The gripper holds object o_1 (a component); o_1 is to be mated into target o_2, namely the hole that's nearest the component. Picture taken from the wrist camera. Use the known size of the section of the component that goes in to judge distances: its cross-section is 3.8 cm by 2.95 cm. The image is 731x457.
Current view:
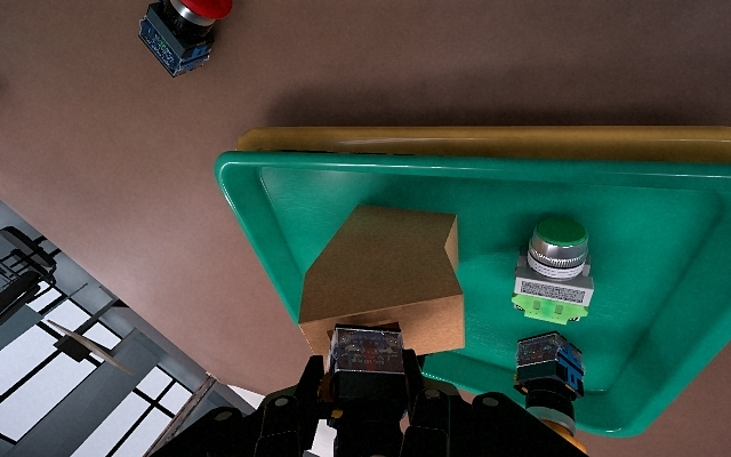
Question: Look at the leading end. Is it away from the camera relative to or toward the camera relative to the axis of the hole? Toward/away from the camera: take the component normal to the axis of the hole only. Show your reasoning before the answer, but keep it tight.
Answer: Leading end at (363, 342), hole at (366, 341)
Gap along the axis ≈ 4.2 mm
Pushed straight in, it lands at (362, 335)
Its miss has a component of 5.5 px toward the camera
Scale that way ≈ 1.08 px/mm
Offset = 5.5 / 1.08 = 5.1 mm
Final answer: toward

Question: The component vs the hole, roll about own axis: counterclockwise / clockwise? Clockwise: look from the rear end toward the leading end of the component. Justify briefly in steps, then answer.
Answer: Across its leading end, its midline runs from (331, 340) to (393, 344)
Matched to the hole, that would run from (332, 347) to (394, 337)
So it's rolled about 23° clockwise
Final answer: clockwise

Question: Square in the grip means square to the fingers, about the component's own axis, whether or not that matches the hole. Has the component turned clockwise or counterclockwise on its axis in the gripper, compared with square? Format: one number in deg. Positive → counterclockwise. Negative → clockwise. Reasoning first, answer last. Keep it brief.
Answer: Across its leading end, its midline runs from (331, 340) to (393, 344)
Square in the fingers, that would run from (331, 345) to (394, 339)
So it's rolled about 16° clockwise
Final answer: -16

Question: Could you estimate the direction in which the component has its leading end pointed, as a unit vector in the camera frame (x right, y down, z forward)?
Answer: [-0.06, -0.58, 0.81]

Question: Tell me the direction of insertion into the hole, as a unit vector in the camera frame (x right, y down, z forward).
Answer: [-0.06, -0.58, 0.81]

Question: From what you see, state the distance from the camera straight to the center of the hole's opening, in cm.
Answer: 18.6 cm

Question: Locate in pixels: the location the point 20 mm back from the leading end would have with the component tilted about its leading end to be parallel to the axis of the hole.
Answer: (365, 378)
